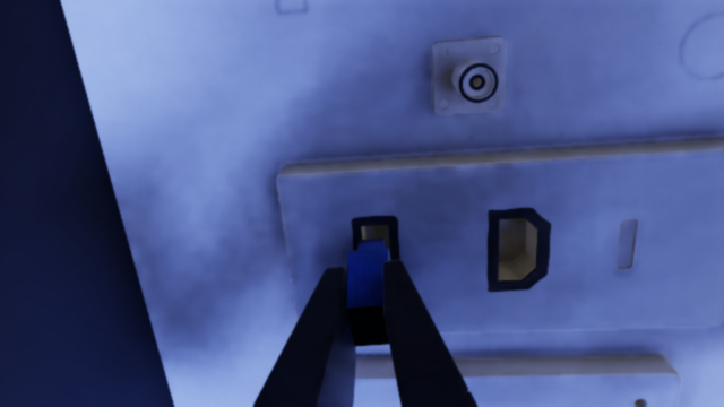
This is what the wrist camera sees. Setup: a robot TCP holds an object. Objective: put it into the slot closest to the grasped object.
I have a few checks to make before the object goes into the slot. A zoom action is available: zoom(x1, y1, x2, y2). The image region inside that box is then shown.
zoom(310, 190, 510, 390)
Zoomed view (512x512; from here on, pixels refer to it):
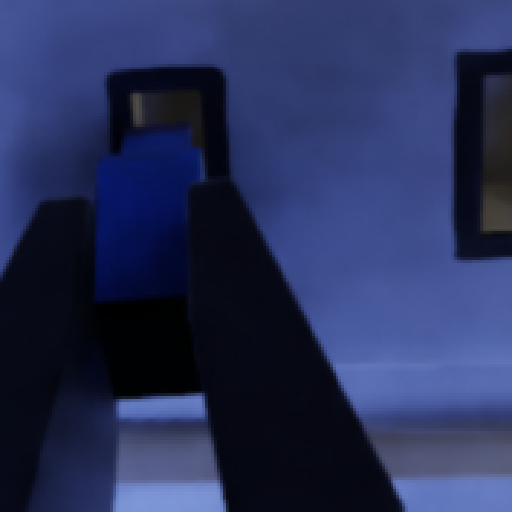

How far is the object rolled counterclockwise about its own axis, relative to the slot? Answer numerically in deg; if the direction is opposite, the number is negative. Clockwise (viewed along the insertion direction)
+3

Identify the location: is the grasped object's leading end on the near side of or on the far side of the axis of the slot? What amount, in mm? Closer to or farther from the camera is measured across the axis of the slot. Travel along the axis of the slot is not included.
1.9 mm to the far side

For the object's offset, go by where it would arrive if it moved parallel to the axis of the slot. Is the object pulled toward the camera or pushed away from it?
pushed

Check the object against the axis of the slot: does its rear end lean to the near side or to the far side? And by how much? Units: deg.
1° to the near side

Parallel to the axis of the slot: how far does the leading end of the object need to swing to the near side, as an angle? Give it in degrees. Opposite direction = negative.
+1

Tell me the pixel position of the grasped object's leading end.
(169, 205)

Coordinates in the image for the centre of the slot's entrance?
(172, 174)

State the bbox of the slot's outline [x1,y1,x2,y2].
[129, 88, 213, 256]

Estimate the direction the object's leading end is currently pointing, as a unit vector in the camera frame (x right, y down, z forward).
[0.07, -0.33, 0.94]

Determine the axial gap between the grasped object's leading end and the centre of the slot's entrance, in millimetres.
3.2

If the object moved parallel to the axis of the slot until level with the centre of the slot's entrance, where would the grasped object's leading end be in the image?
(171, 190)

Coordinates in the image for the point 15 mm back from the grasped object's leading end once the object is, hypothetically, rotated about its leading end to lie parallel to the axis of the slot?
(162, 283)

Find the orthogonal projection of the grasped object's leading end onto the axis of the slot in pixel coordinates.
(170, 189)
